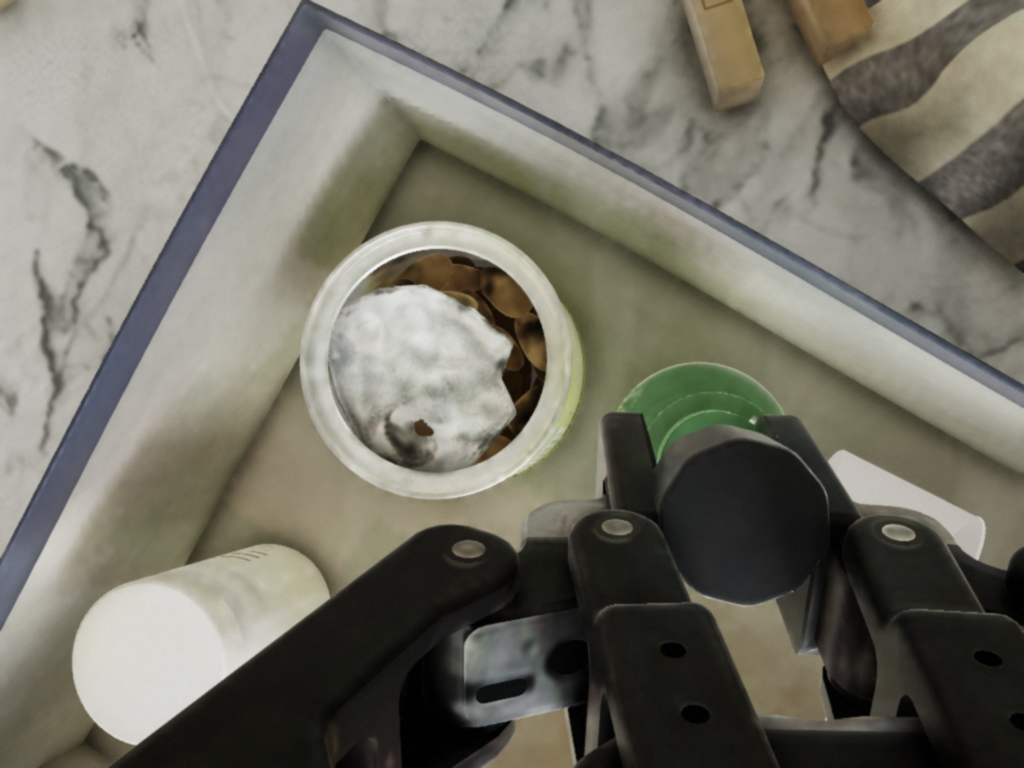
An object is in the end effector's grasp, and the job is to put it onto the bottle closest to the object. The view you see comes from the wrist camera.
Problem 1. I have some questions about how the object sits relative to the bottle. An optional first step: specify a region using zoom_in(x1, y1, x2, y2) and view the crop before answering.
zoom_in(570, 330, 890, 650)
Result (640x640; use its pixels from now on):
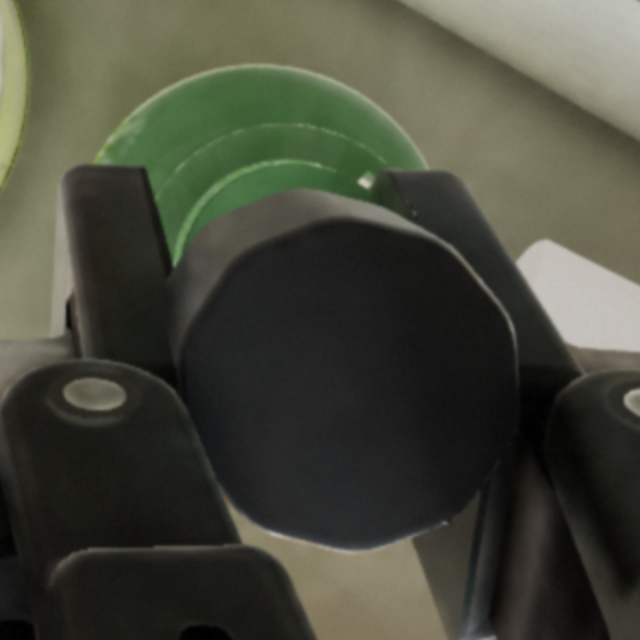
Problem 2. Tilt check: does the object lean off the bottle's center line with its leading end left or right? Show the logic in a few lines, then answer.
Leading end at [305, 342]
10 mm back along its center line: [333, 374]
If it were straight, that would be at [314, 353]
The difference has a component of 19.1 px right
At about 15.14 px/mm, that's 19.1 / 15.14 = 1.3 mm
Its rear end leans asin(1.3 / 10) = 7° that way, so its leading end points left
Final answer: Left
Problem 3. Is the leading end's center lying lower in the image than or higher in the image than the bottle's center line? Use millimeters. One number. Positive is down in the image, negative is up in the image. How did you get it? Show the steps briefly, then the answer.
Leading end at [305, 342], bottle at [293, 277]
Gap along the axis ≈ 30.7 mm
Pushed straight on, it lands at [285, 316]
Its miss has a component of 39.2 px down in the image
Scale that way ≈ 11.43 px/mm
Offset = 39.2 / 11.43 = 3.4 mm
Final answer: +3.4
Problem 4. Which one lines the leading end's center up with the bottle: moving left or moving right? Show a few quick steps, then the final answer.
Leading end at [305, 342], bottle at [293, 277]
Gap along the axis ≈ 30.7 mm
Pushed straight on, it lands at [285, 316]
Its miss has a component of 8.5 px left
Scale that way ≈ 11.62 px/mm
Offset = 8.5 / 11.62 = 0.7 mm
Final answer: Right
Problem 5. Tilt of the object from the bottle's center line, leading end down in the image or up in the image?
Up
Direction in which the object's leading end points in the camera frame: [0.02, -0.10, 0.99]
